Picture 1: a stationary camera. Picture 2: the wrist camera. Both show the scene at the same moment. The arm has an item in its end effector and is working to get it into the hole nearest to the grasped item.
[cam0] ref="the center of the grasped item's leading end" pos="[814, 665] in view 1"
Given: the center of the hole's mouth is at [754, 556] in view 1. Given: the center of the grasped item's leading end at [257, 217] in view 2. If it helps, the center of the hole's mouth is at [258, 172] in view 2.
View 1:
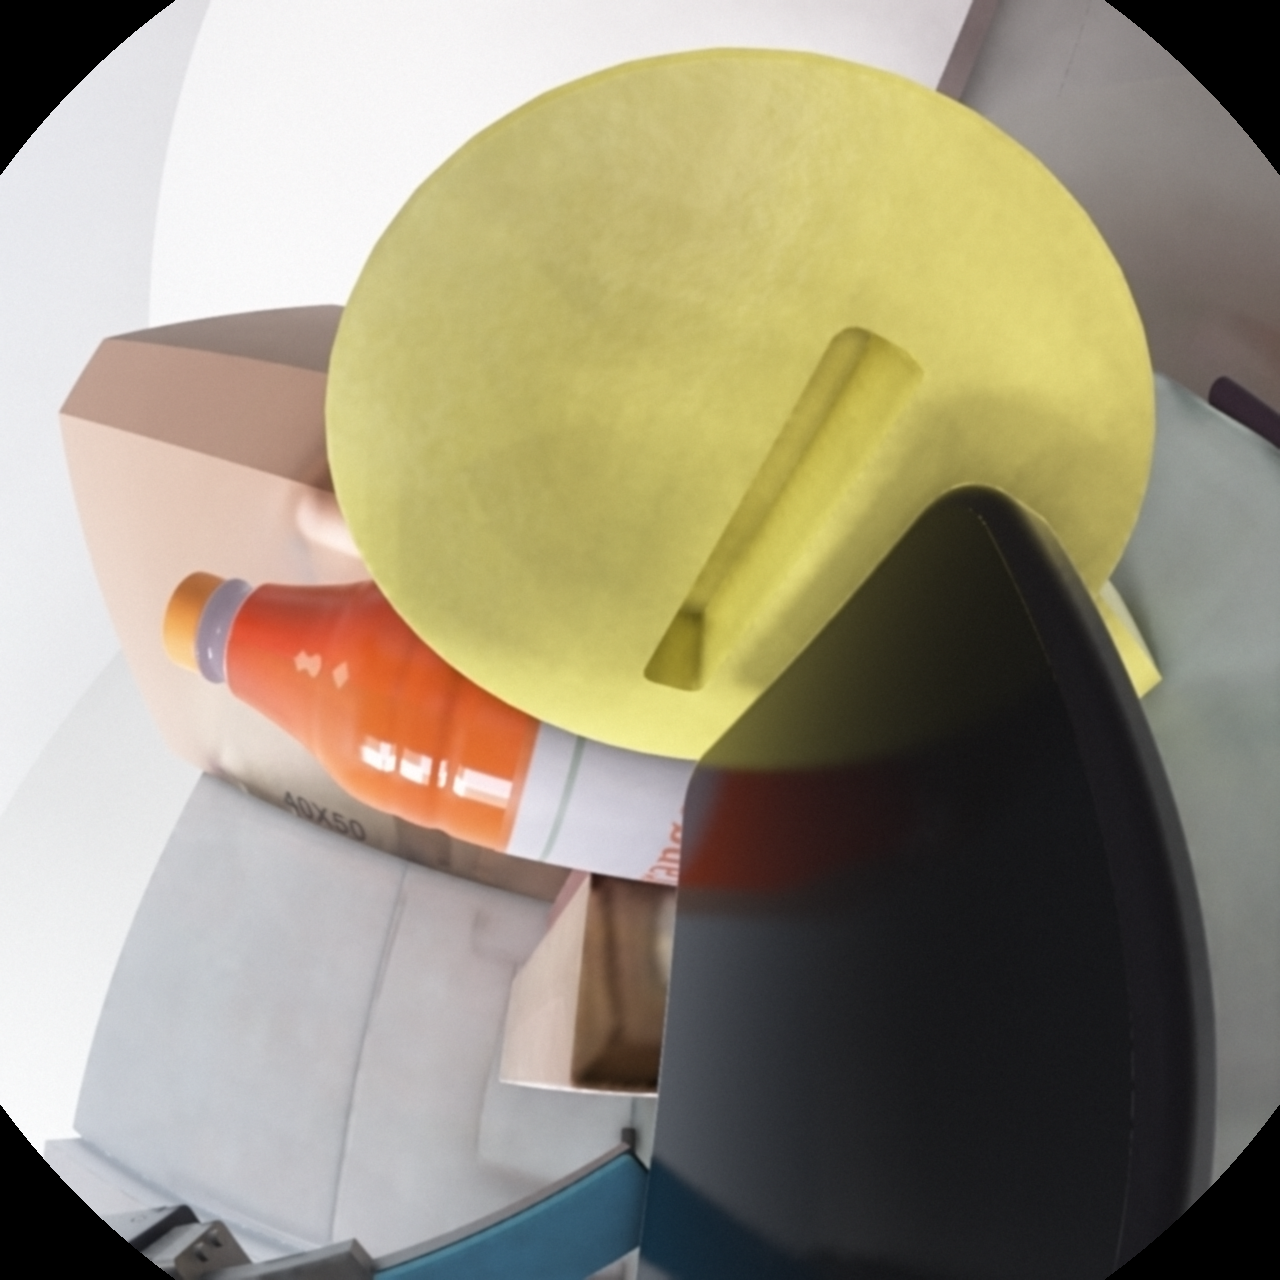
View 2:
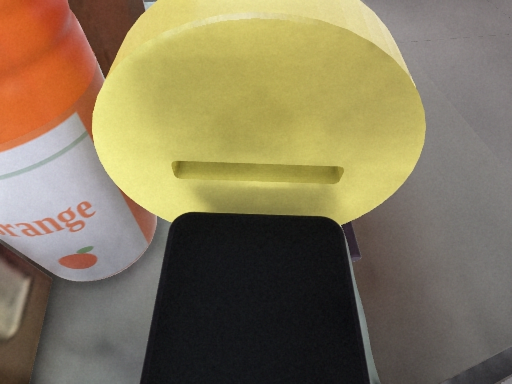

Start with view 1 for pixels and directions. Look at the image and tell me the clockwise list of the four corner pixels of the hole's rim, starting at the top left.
[843, 316], [932, 365], [698, 694], [638, 678]
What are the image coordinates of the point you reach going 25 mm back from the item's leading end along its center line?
[829, 833]
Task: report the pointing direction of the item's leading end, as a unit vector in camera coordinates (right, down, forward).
[0.10, -0.77, 0.63]
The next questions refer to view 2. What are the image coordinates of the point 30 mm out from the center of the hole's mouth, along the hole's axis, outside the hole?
[257, 229]
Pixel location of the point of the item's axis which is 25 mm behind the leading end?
[257, 269]
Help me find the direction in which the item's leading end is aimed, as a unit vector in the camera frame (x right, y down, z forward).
[0.01, -0.82, 0.57]
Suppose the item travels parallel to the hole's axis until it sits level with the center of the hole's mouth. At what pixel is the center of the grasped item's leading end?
[257, 183]
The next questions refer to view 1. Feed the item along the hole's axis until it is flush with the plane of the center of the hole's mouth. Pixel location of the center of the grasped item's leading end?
[801, 572]
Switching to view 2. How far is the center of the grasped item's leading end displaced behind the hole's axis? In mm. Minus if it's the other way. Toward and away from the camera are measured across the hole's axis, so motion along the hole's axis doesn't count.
+9
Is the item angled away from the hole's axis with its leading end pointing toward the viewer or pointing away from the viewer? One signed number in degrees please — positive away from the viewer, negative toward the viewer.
0
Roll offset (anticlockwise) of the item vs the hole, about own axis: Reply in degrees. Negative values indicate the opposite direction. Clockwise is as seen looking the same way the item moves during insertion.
-1
